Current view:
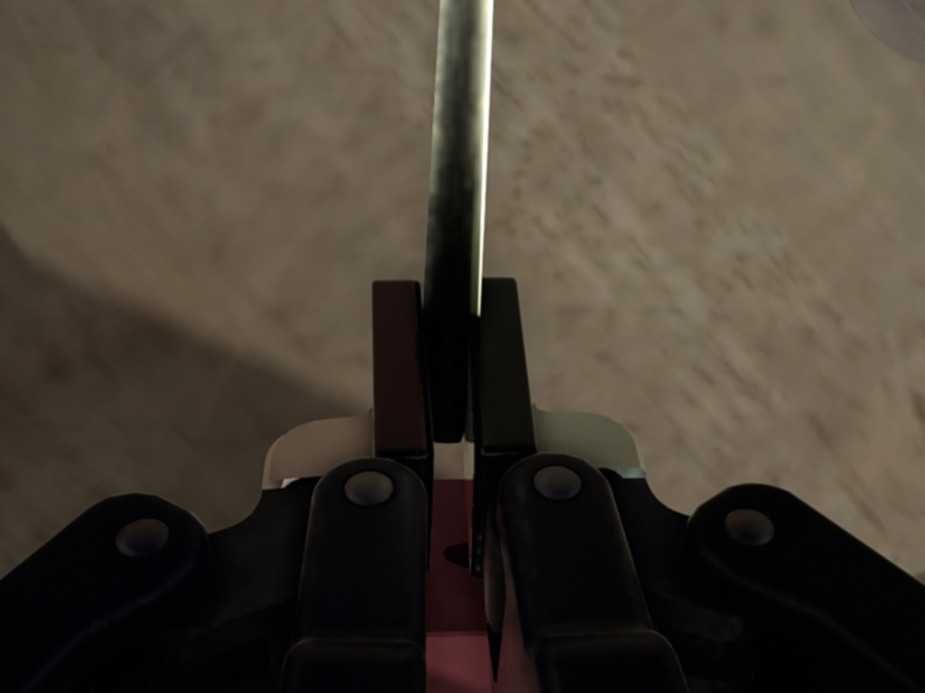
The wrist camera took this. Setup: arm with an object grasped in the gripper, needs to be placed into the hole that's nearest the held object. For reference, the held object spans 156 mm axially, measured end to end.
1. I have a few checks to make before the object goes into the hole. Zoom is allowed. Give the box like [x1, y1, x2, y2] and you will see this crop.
[290, 250, 650, 610]
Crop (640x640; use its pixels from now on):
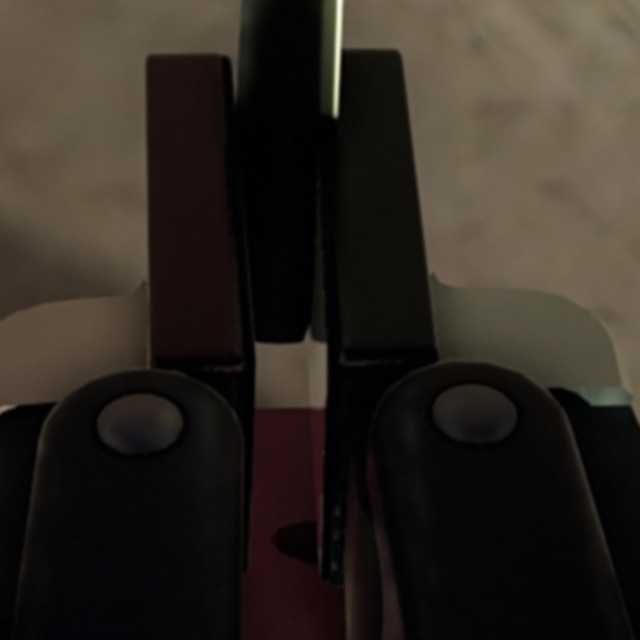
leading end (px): x=275, y=340
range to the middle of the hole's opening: 15.1 cm
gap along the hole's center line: 1.8 cm
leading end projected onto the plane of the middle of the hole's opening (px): x=267, y=522
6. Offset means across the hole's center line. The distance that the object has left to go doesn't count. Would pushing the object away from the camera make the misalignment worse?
Yes
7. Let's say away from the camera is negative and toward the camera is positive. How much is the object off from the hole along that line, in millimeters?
-2 mm
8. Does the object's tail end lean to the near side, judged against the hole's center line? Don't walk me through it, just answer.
yes
